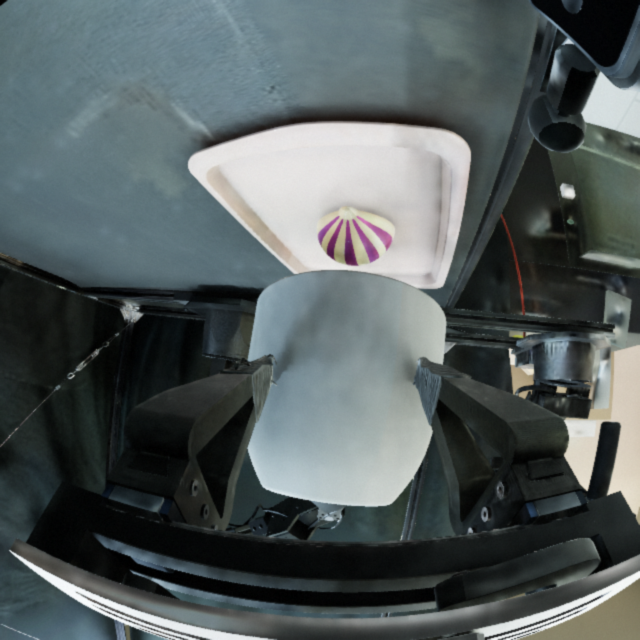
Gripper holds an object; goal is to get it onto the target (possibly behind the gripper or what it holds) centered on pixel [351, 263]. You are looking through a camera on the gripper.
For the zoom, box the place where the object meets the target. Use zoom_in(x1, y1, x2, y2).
zoom_in(230, 180, 500, 450)
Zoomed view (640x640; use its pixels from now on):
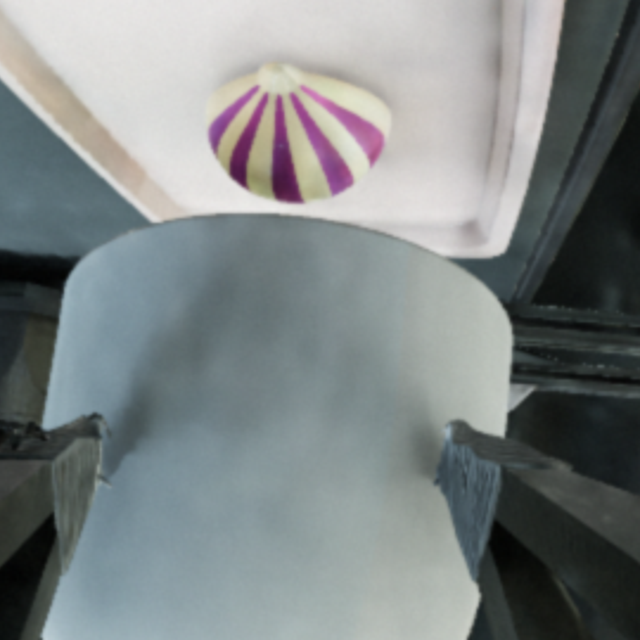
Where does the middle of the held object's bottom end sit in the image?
[286, 336]
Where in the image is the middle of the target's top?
[288, 196]
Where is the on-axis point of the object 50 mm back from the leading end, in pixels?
[264, 511]
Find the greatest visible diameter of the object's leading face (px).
446 px
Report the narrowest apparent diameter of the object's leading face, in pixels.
204 px
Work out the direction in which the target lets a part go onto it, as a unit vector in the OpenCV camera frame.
[0.13, -0.97, 0.18]
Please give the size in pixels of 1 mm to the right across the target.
3.4
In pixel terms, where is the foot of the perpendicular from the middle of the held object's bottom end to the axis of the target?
[272, 335]
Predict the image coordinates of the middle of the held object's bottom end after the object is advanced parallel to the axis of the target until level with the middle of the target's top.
[301, 198]
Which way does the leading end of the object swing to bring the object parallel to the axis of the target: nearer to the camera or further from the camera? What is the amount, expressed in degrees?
Nearer, 15°
